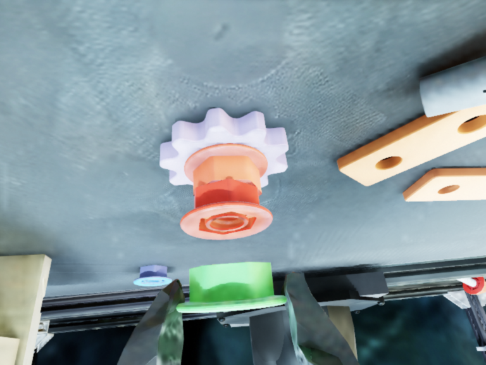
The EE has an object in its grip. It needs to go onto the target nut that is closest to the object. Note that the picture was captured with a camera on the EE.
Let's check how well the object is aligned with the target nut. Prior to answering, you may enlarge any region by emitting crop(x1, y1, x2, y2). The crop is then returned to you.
crop(110, 150, 290, 330)
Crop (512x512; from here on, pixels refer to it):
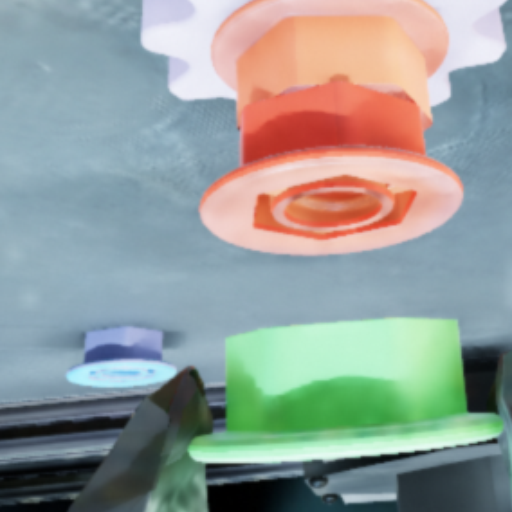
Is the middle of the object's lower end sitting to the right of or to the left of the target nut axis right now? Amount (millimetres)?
0.0 mm
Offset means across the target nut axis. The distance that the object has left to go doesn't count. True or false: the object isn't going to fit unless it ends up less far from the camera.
False
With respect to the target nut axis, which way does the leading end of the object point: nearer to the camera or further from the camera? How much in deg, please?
Nearer, 10°
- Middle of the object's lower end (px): (341, 328)
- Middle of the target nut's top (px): (333, 214)
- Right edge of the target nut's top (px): (464, 204)
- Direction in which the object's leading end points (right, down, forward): [-0.07, -0.95, 0.30]
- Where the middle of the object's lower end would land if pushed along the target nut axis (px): (331, 188)
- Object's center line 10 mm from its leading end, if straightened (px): (347, 419)
